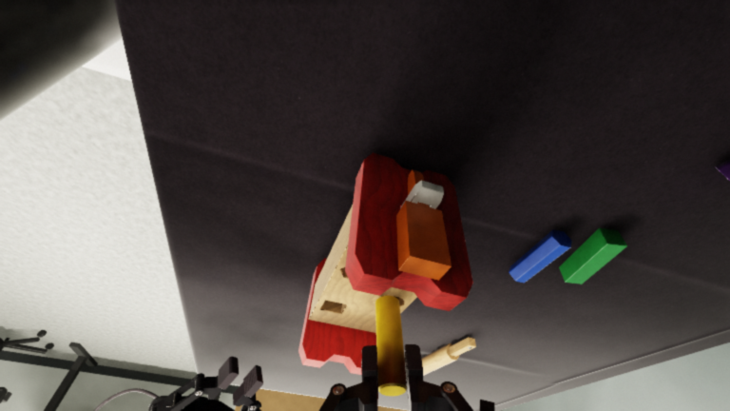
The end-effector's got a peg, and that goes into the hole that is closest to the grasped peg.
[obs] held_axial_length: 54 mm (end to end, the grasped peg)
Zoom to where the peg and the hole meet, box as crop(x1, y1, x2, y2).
crop(350, 260, 470, 380)
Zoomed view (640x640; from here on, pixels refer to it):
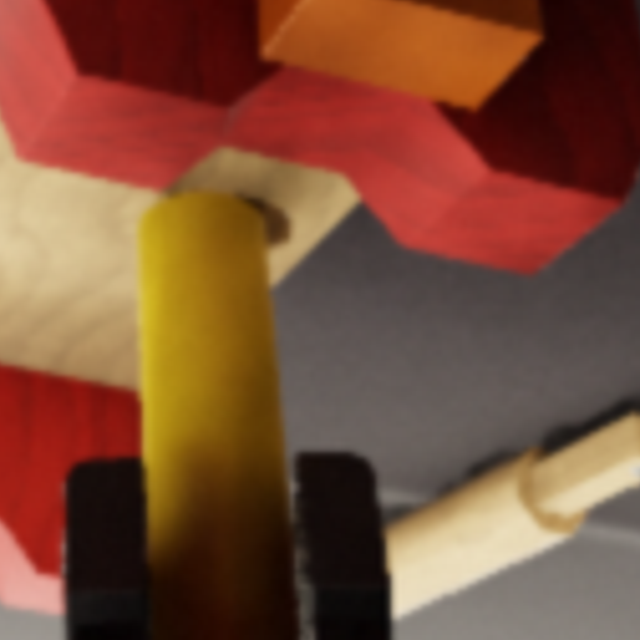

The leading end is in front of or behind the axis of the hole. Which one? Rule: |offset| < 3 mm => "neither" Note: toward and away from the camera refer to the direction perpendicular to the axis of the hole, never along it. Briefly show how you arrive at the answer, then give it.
Leading end at (200, 222), hole at (226, 226)
Gap along the axis ≈ 1.5 mm
Pushed straight in, it lands at (200, 211)
Its miss has a component of 14.9 px toward the viewer
Scale that way ≈ 3.77 px/mm
Offset = 14.9 / 3.77 = 4.0 mm
=> in front

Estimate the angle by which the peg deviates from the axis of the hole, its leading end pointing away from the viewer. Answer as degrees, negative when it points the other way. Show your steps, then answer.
If it were straight, the peg would be seen about 64° from end-on
It's seen about 57° from end-on
Its rear end leans 64 - 57 = 7° toward the viewer, so its leading end points away from the viewer
=> 7

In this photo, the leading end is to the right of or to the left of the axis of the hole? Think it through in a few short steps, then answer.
Leading end at (200, 222), hole at (226, 226)
Gap along the axis ≈ 1.5 mm
Pushed straight in, it lands at (200, 211)
Its miss has a component of 26.2 px to the left
Scale that way ≈ 8.11 px/mm
Offset = 26.2 / 8.11 = 3.2 mm
=> left

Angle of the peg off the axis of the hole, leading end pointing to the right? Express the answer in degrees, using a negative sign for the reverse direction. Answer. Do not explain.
-4

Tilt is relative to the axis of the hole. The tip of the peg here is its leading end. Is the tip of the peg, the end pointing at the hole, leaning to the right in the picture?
No

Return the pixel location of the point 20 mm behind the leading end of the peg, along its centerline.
(209, 376)

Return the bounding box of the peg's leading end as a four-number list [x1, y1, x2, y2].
[137, 185, 264, 258]

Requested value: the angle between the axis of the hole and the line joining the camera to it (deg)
64 degrees

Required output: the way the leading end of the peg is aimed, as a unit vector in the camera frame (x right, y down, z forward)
[0.00, -0.64, 0.77]

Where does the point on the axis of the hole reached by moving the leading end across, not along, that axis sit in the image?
(226, 238)
